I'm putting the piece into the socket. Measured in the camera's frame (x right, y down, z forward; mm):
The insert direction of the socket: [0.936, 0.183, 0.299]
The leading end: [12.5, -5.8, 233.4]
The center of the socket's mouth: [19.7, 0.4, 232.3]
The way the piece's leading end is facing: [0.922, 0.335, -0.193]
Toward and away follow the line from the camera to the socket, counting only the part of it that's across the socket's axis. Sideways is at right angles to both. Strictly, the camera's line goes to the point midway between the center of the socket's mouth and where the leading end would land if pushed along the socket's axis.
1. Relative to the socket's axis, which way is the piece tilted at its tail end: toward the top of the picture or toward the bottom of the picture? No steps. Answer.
Up
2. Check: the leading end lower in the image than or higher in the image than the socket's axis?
Higher
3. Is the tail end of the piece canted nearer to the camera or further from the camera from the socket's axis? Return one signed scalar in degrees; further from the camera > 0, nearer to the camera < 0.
29
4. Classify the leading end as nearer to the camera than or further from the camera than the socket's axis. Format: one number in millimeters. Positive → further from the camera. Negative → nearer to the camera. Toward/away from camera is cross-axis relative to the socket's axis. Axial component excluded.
4
